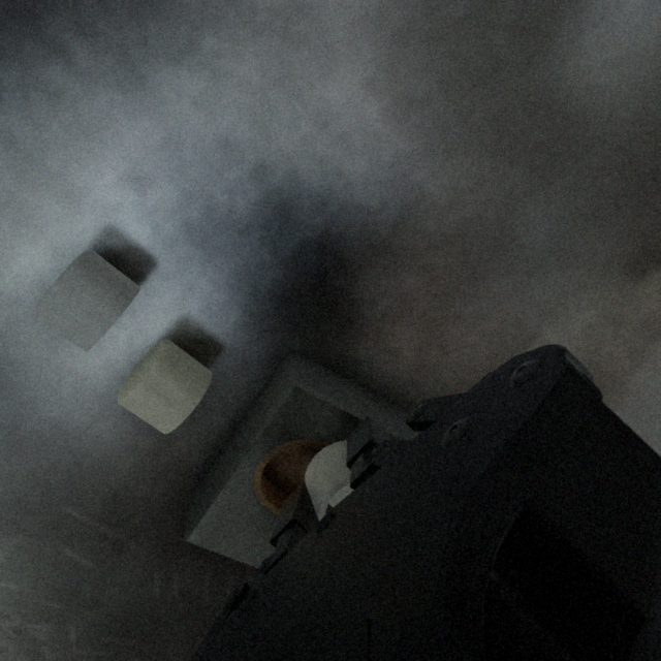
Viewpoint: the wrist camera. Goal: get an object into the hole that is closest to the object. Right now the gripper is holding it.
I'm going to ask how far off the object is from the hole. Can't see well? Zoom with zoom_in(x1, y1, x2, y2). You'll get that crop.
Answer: zoom_in(210, 350, 510, 650)
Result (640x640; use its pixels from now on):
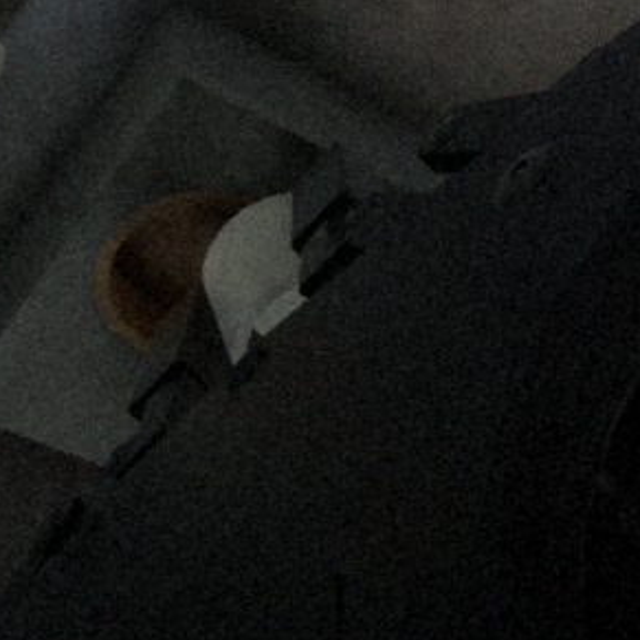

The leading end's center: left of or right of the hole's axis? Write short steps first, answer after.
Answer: Leading end at [279, 257], hole at [199, 277]
Gap along the axis ≈ 3.2 mm
Pushed straight in, it lands at [275, 240]
Its miss has a component of 81.4 px right
Scale that way ≈ 8.51 px/mm
Offset = 81.4 / 8.51 = 9.6 mm
Final answer: right

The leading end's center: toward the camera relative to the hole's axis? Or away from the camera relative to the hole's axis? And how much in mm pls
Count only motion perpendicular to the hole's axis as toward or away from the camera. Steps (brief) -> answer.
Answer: Leading end at [279, 257], hole at [199, 277]
Gap along the axis ≈ 3.2 mm
Pushed straight in, it lands at [275, 240]
Its miss has a component of 20.9 px toward the camera
Scale that way ≈ 6.85 px/mm
Offset = 20.9 / 6.85 = 3.1 mm
Final answer: toward, 3.1 mm

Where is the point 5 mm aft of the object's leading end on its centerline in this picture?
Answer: [292, 285]

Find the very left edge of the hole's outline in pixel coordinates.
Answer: [109, 297]

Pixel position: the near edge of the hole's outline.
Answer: [184, 203]

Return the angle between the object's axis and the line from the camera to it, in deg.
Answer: 41 degrees

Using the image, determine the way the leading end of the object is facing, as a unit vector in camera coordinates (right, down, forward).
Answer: [-0.27, -0.36, 0.89]

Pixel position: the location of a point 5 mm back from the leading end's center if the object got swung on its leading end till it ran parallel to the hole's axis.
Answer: [287, 286]
